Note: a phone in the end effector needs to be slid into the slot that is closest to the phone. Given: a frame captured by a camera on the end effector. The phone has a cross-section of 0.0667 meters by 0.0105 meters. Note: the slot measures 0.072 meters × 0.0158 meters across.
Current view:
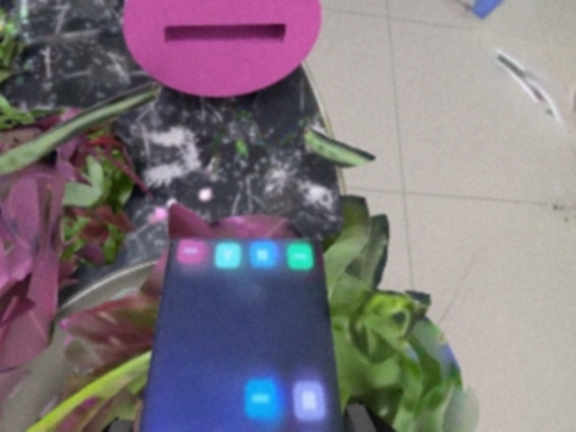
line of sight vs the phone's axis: 66°
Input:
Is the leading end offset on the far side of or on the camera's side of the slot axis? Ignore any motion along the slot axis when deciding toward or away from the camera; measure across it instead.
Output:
far side
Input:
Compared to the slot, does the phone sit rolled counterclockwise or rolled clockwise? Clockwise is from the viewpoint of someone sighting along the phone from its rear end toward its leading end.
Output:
counterclockwise
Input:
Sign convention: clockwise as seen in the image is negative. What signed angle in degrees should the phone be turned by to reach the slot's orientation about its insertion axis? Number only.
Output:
-3
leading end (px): (246, 241)
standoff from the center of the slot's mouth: 117.9 mm
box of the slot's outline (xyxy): [163, 23, 286, 46]
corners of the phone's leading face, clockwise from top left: (171, 236), (320, 237), (316, 247), (174, 246)
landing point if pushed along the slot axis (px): (221, 55)
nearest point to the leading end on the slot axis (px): (255, 226)
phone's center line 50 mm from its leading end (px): (243, 377)
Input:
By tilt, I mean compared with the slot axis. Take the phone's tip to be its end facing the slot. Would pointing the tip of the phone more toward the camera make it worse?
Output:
No
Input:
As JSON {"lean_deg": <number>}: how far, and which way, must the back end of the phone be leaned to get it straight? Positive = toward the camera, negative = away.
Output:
{"lean_deg": -7}
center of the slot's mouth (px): (226, 35)
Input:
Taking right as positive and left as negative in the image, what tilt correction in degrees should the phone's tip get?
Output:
-8°
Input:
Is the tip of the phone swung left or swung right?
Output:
It's swung right.
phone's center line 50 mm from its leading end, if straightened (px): (264, 377)
